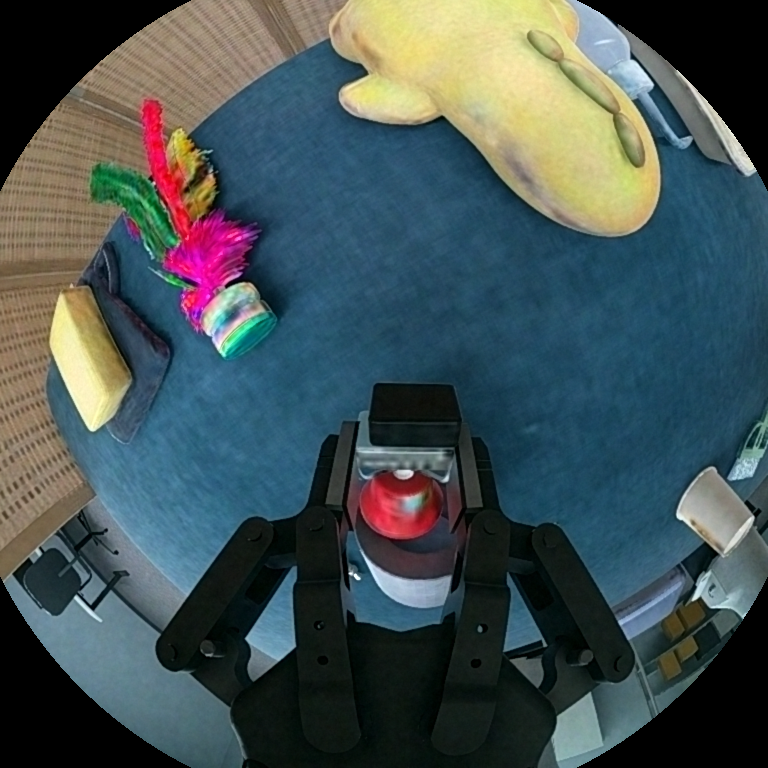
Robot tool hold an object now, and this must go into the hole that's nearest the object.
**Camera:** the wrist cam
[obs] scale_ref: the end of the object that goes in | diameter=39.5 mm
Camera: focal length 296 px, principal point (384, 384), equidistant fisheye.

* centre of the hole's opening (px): (423, 515)
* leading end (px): (401, 505)
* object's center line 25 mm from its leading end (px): (403, 473)
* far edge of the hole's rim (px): (418, 483)
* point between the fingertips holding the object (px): (404, 448)
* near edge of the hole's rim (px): (428, 553)
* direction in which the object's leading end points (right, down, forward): [0.01, 0.83, 0.55]
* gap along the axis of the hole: 2.2 mm
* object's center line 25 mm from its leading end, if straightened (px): (396, 473)
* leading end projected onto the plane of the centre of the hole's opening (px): (401, 507)

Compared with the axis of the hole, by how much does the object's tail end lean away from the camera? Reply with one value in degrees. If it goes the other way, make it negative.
-1

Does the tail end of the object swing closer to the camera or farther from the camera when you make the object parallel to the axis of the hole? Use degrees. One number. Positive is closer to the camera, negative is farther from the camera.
-1

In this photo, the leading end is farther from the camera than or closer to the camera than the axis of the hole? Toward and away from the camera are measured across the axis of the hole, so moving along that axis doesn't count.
farther

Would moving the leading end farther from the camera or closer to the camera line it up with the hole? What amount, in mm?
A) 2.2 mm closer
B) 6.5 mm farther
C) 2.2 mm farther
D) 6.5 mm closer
D

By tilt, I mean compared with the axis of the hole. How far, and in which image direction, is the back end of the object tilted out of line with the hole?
7° to the right

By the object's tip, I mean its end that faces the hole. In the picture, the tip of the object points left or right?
left
